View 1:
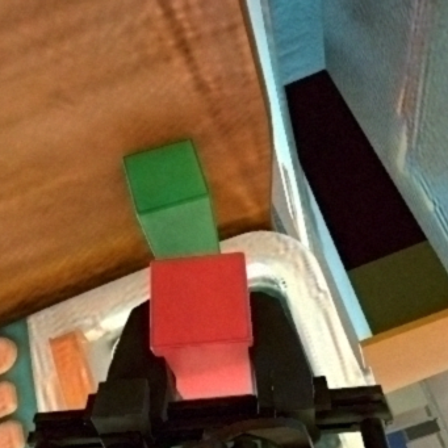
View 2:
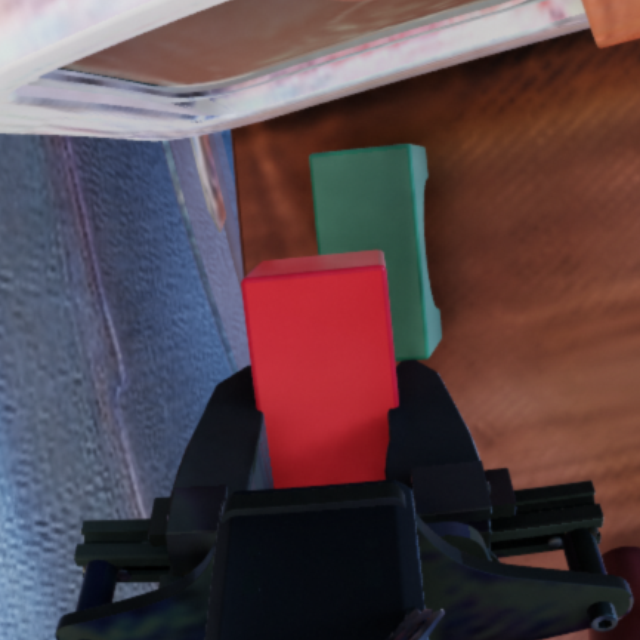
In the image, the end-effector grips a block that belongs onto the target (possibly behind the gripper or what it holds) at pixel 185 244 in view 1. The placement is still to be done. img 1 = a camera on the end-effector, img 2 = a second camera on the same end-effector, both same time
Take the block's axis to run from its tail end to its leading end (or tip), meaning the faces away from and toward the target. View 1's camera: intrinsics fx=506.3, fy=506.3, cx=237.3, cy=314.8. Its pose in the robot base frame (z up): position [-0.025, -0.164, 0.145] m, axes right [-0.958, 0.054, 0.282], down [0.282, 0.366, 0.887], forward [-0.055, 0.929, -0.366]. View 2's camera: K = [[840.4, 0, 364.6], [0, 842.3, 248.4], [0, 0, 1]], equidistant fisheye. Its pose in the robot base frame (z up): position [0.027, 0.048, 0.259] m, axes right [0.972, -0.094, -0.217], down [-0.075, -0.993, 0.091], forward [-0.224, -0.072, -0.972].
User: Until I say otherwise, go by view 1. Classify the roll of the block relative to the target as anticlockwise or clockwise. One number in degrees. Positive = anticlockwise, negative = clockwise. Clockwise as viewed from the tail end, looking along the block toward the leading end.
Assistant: 0
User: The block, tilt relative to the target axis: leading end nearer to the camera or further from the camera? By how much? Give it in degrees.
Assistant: Further, 2°
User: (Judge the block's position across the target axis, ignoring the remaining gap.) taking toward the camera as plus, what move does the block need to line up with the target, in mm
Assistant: -25.3 mm
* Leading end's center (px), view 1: (208, 296)
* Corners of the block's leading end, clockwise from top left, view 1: (149, 259), (244, 250), (251, 324), (181, 330)
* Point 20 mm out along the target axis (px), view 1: (197, 283)
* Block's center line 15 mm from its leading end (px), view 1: (210, 334)
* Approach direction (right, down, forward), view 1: [-0.28, -0.89, 0.37]
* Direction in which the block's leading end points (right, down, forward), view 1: [-0.07, -0.91, 0.40]
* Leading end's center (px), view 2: (333, 378)
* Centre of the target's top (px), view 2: (368, 256)
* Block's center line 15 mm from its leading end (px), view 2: (331, 395)
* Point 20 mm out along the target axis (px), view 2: (351, 264)
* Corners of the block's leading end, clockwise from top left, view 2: (258, 260), (383, 248), (406, 487), (288, 497)
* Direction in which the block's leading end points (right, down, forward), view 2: [0.00, -0.11, 0.99]
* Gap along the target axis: 38.5 mm
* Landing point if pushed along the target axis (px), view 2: (367, 345)
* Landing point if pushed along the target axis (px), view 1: (182, 210)
